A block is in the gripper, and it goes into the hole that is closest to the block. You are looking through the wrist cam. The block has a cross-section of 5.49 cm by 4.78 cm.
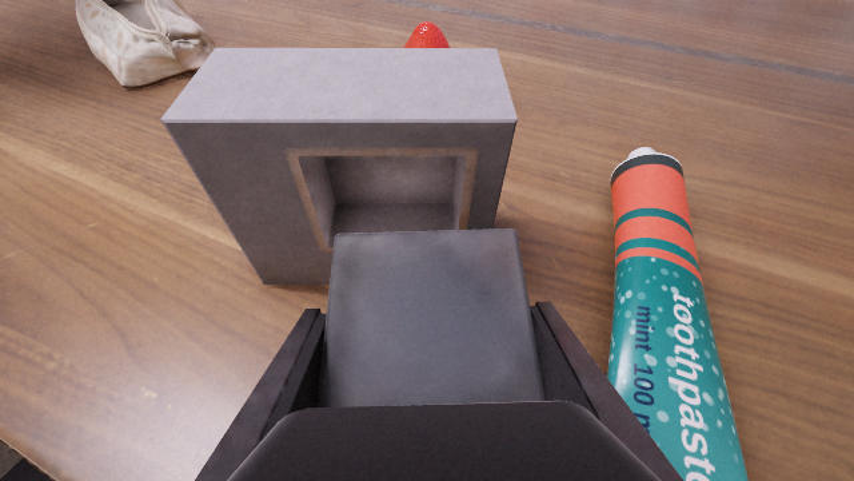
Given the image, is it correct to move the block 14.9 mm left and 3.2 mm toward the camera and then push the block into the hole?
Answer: No. Tilt the block's tail end 10° toward the camera, pivoting on its leading end. Then make that move, and guide it straight in.
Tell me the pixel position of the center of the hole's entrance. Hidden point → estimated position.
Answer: (387, 207)
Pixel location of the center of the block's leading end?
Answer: (426, 263)
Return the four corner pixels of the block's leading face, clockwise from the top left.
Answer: (333, 231), (517, 226), (493, 286), (360, 290)
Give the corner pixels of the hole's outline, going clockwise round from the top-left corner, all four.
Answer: (296, 155), (466, 155), (456, 246), (327, 247)
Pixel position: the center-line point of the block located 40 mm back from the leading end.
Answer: (430, 383)
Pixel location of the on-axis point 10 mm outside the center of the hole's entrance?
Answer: (386, 227)
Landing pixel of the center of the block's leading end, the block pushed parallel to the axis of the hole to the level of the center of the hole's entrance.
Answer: (425, 214)
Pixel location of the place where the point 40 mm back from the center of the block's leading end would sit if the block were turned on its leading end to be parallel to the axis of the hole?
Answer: (428, 377)
